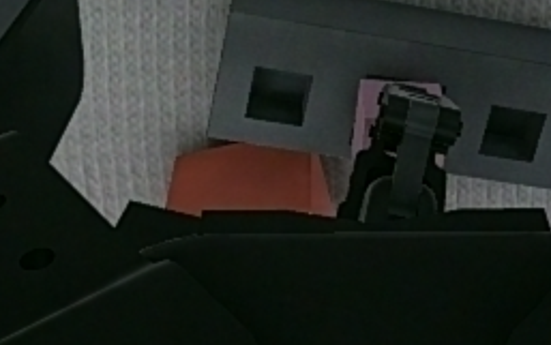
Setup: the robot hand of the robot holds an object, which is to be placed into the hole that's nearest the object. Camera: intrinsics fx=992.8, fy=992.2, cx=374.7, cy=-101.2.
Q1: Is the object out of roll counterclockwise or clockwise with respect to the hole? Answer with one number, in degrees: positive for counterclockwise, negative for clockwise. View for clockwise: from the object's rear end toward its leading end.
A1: 6

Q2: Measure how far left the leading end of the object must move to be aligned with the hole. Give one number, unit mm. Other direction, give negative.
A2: -1.1

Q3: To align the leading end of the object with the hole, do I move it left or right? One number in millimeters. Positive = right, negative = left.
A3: 1.1

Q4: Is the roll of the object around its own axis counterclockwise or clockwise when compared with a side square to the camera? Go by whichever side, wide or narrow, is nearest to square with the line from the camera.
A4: Clockwise

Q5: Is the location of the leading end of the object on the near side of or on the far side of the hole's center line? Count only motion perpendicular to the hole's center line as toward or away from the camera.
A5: Near side

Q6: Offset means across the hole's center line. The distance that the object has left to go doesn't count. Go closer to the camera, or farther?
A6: Farther.
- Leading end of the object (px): [395, 115]
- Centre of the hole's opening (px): [397, 115]
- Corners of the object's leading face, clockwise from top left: [359, 78], [439, 83], [429, 152], [351, 147]
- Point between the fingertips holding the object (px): [396, 137]
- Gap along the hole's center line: 8.0 mm
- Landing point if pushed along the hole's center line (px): [393, 106]
